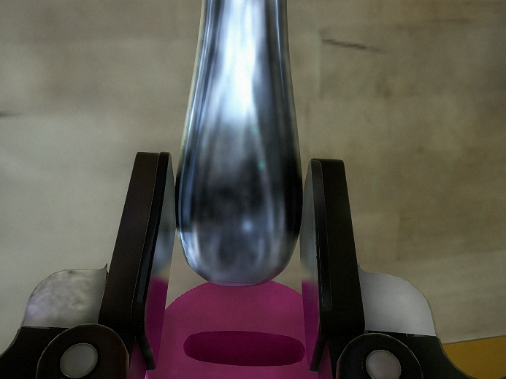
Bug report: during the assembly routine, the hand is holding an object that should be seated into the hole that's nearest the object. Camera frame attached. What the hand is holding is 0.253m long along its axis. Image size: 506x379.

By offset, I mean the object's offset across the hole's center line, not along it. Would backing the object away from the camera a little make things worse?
Yes
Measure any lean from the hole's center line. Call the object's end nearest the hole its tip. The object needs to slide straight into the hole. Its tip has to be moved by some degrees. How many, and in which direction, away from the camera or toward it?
9 degrees, away from the camera.
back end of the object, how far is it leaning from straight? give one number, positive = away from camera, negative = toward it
+9°
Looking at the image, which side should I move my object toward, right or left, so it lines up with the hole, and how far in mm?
Right, 3.2 mm
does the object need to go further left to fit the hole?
no
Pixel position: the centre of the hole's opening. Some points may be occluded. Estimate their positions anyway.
[244, 348]
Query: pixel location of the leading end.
[236, 284]
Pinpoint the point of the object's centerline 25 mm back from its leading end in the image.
[239, 194]
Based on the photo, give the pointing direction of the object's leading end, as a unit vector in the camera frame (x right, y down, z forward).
[-0.05, 0.88, 0.48]
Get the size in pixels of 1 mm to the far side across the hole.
3.2
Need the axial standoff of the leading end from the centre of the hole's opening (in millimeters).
22.3
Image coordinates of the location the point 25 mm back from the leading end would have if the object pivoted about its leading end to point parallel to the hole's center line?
[240, 204]
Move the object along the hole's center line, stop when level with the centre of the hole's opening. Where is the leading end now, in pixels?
[233, 341]
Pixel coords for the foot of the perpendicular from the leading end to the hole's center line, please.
[248, 291]
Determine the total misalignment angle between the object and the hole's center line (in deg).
9
